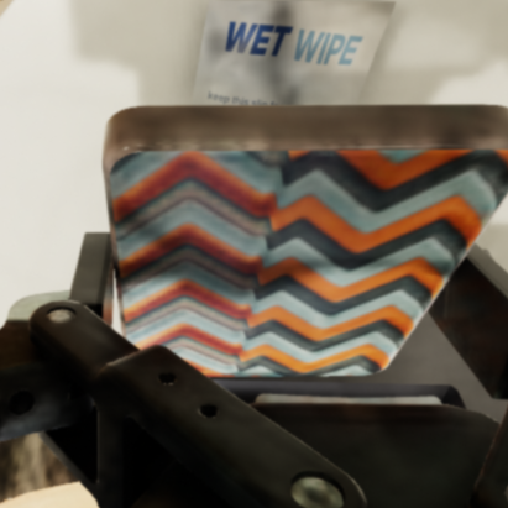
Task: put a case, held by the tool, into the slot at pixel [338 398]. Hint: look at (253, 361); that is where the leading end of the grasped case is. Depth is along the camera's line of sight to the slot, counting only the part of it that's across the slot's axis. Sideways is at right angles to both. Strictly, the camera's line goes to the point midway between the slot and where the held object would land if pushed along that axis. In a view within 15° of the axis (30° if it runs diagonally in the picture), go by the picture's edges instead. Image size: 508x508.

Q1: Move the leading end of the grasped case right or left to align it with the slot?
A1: Right
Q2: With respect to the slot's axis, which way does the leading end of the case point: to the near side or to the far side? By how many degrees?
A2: 16° to the far side
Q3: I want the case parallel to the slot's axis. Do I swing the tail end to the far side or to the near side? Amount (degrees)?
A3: 16° to the far side
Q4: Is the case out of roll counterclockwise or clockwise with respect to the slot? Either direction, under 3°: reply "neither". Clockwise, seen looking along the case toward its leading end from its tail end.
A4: neither
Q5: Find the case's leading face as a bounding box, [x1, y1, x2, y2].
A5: [135, 343, 374, 379]
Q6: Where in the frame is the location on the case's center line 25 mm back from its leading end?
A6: (263, 323)
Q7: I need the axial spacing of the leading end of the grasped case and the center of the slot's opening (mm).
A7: 5
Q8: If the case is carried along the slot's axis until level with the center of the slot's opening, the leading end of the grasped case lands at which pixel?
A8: (250, 372)
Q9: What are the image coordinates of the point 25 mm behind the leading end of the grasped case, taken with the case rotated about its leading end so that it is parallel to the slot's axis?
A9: (267, 305)
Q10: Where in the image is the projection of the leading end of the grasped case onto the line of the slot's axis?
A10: (342, 387)
